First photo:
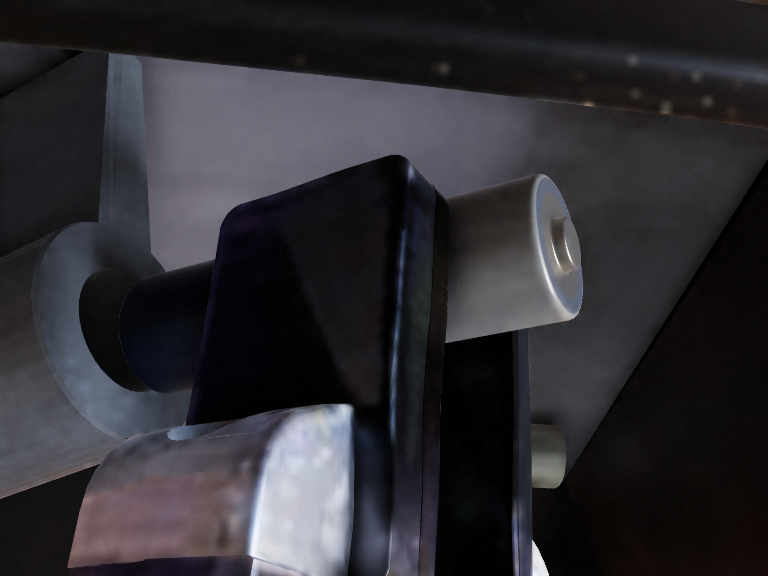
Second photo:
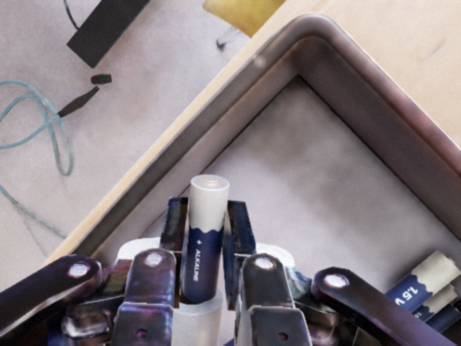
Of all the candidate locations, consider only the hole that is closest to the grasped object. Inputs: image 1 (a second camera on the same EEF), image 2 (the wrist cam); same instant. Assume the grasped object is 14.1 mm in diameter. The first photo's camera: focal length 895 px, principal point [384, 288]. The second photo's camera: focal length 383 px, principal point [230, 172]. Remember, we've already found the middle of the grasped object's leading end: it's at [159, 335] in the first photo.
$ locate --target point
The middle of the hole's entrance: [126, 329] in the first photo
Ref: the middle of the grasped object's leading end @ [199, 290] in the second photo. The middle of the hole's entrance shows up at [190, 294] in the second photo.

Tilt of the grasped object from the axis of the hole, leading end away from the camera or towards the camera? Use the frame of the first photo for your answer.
Away

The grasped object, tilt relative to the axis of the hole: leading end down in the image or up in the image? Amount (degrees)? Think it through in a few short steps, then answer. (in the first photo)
Leading end at [159, 335]
50 mm back along its center line: [568, 243]
If it were straight, that would be at [558, 173]
The difference has a component of 65.9 px down in the image
At about 10.38 px/mm, that's 65.9 / 10.38 = 6.3 mm
Its tail end leans asin(6.3 / 50) = 7° that way, so its leading end points up in the image
Final answer: 7° up

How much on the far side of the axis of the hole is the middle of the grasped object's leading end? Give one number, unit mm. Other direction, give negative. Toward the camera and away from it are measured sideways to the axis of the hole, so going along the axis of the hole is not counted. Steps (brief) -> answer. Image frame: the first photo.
The first photo: leading end at [159, 335], hole at [126, 329]
The second photo: leading end at [199, 290], hole at [190, 294]
Let g be the gap along the axis, d the offset away from the first photo's camera, and s the offset downward in the first photo
s ≈ 2.1 mm
In the first photo it looks 3.2 mm out along the axis: 0.81 g + 0.59 d - 0.01 s = 3.2
In the second photo it looks 3.5 mm across the axis (right is positive): 0.76 d + 0.64 s = 3.5
Solving: g = 1.9 mm, d = 2.8 mm
Final answer: +2.8

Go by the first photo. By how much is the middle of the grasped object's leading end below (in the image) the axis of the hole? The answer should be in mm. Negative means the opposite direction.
+2.1
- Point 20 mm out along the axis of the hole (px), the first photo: [270, 270]
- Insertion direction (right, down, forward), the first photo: [-0.87, 0.34, 0.35]
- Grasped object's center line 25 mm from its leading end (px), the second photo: [204, 238]
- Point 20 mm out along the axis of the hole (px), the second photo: [194, 249]
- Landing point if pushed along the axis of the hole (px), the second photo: [199, 294]
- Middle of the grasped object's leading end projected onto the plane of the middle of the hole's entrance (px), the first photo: [147, 340]

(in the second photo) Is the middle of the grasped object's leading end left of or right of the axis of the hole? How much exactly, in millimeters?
3.5 mm right

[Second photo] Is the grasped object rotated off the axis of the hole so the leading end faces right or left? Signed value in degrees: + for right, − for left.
0
